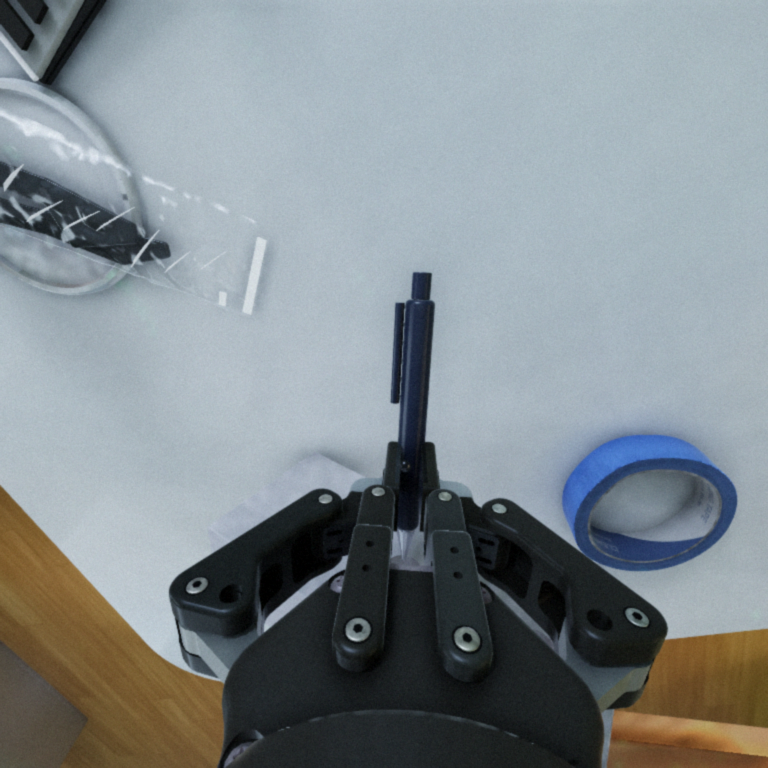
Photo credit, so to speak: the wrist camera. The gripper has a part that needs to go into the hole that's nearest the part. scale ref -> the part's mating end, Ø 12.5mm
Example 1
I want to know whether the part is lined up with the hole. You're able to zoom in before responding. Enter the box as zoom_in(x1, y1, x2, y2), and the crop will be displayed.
zoom_in(310, 460, 470, 620)
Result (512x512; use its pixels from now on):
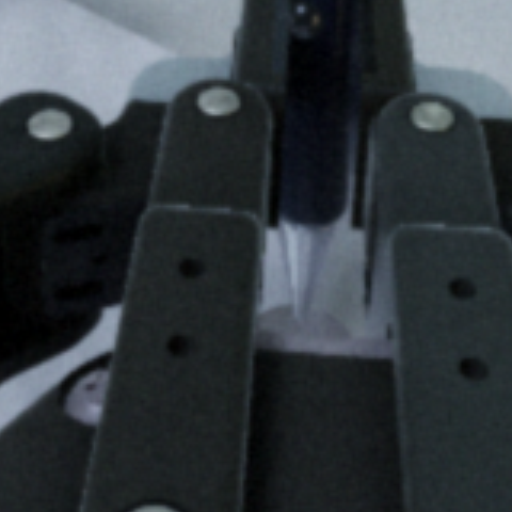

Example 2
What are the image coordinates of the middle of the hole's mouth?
(299,352)

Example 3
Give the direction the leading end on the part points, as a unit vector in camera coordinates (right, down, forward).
[-0.04, 0.97, 0.25]

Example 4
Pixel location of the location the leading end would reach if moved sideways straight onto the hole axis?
(302,333)

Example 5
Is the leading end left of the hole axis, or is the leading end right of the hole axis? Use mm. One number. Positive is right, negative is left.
-0.6

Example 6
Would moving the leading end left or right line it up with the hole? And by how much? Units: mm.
Right, 0.6 mm

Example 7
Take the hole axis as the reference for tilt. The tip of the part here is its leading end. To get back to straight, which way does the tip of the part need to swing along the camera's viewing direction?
Away from the camera

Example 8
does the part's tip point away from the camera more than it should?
no

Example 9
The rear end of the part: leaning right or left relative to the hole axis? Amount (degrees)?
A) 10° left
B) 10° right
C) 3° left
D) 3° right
C

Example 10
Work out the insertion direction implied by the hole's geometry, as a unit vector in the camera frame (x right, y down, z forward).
[-0.07, 0.89, 0.45]

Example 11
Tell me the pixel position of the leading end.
(300,317)

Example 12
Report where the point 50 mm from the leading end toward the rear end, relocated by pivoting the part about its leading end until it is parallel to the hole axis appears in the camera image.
(332,66)

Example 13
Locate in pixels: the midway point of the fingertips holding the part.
(320,0)

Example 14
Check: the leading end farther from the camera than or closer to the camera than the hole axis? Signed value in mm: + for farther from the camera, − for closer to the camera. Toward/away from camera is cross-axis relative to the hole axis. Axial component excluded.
2.8

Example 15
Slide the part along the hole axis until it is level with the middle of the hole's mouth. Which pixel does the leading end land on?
(298,337)
